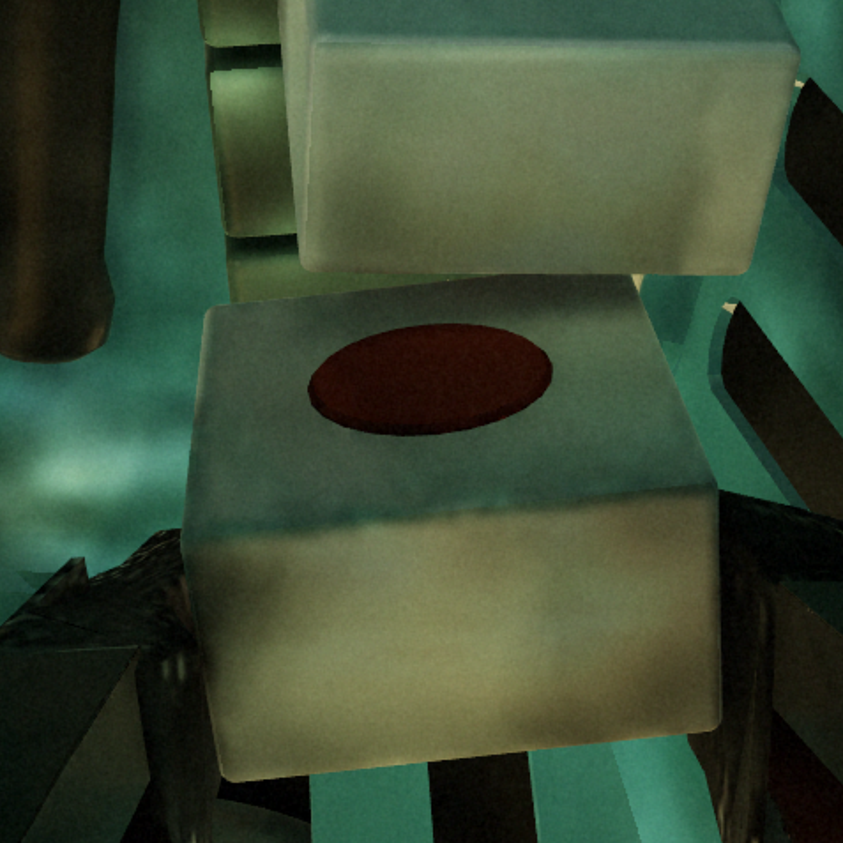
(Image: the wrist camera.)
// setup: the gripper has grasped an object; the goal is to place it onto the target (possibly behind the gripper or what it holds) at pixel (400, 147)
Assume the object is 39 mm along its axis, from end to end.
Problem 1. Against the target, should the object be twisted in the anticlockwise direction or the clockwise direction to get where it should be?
clockwise
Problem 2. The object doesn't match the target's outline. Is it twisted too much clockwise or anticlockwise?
anticlockwise
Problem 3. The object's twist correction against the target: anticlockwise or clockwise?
The twist correction is clockwise.
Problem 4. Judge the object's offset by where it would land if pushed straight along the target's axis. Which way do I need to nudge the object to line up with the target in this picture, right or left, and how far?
Right, 1.1 mm
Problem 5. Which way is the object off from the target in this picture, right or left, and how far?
Left, 1.1 mm
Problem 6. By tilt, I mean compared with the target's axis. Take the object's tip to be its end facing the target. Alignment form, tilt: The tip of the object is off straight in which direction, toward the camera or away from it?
The tip is off straight by 15.0° away from the camera.
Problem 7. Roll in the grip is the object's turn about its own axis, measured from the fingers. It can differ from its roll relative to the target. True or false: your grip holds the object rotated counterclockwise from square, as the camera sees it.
True
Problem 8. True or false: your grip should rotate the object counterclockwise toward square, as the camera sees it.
False
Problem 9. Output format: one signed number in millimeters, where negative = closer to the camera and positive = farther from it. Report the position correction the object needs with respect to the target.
-3.1
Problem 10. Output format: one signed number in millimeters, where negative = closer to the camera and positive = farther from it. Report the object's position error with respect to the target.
3.1
